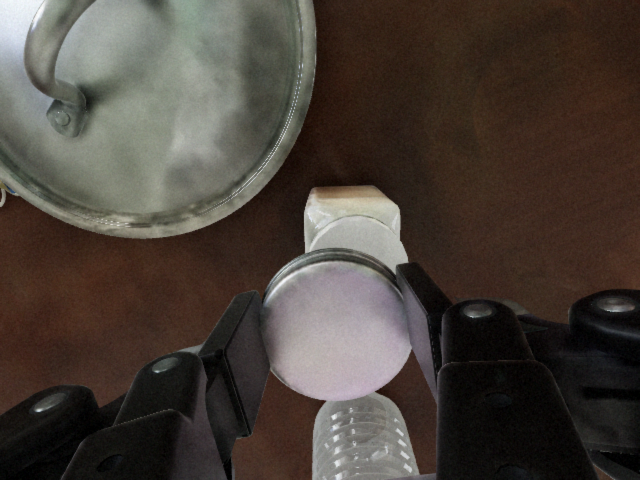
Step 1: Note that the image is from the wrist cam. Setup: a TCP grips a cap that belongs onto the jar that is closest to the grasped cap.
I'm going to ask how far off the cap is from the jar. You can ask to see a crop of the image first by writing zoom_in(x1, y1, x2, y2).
zoom_in(200, 130, 500, 430)
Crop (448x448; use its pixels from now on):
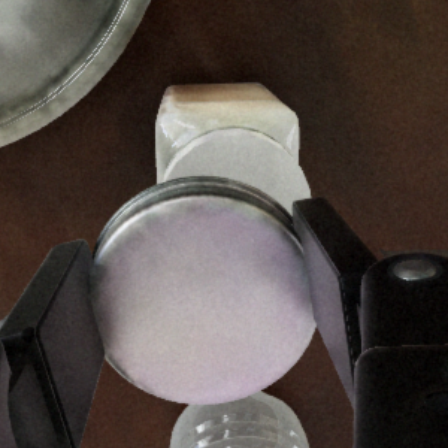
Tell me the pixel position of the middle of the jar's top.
(235, 209)
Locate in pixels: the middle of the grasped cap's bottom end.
(201, 280)
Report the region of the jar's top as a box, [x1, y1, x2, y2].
[159, 135, 311, 279]
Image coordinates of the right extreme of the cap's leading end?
(313, 264)
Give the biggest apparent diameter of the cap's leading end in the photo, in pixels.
223
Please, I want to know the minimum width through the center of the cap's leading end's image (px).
200
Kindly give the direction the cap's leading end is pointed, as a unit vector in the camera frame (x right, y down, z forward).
[0.02, -0.26, 0.96]
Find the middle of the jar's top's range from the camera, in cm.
14.8 cm
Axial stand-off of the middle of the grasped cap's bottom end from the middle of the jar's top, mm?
32.8 mm
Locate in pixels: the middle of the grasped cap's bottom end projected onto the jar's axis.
(250, 263)
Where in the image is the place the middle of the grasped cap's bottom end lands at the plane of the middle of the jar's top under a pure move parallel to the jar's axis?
(197, 224)
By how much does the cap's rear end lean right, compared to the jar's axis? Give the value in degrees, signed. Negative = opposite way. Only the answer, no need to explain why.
-1
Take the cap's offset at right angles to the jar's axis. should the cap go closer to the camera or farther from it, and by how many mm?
closer to the camera, 2.1 mm
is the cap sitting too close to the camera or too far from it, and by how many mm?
too far from the camera, 2.1 mm
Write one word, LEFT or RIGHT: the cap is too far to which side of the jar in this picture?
LEFT
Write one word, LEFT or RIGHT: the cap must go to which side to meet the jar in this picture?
RIGHT
